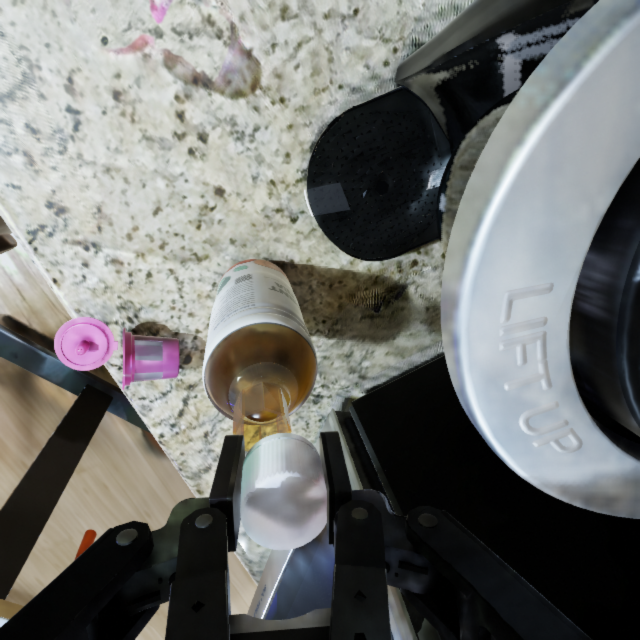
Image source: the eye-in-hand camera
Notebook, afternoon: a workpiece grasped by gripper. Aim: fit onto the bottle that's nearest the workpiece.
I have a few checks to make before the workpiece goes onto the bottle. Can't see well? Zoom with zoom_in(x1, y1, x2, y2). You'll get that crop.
zoom_in(160, 380, 340, 560)
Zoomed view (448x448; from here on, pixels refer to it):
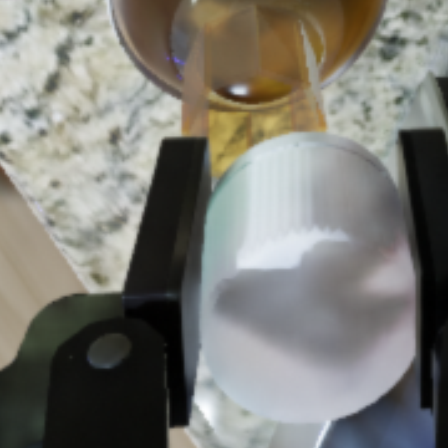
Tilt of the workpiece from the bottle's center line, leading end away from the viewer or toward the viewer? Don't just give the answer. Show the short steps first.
Leading end at [304, 220]
20 mm back along its center line: [314, 309]
If it were straight, that would be at [317, 322]
The difference has a component of 12.8 px toward the viewer
At about 5.55 px/mm, that's 12.8 / 5.55 = 2.3 mm
Its tail end leans asin(2.3 / 20) = 7° that way, so its leading end points away from the viewer
Answer: Away
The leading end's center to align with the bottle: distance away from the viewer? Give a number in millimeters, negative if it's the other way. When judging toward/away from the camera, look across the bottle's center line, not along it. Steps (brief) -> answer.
Leading end at [304, 220], bottle at [255, 130]
Gap along the axis ≈ 26.4 mm
Pushed straight on, it lands at [290, 116]
Its miss has a component of 8.1 px toward the viewer
Scale that way ≈ 4.65 px/mm
Offset = 8.1 / 4.65 = 1.7 mm
Answer: 1.7
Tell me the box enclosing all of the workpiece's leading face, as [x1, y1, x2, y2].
[204, 131, 400, 304]
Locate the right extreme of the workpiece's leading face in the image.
[402, 205]
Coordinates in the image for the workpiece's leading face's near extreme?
[295, 131]
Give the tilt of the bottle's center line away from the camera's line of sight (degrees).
37
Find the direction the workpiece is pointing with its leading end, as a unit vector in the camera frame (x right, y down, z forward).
[-0.16, -0.26, 0.95]
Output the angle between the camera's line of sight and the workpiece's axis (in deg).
35
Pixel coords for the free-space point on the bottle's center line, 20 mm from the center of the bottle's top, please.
[261, 207]
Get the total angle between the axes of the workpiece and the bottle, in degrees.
7
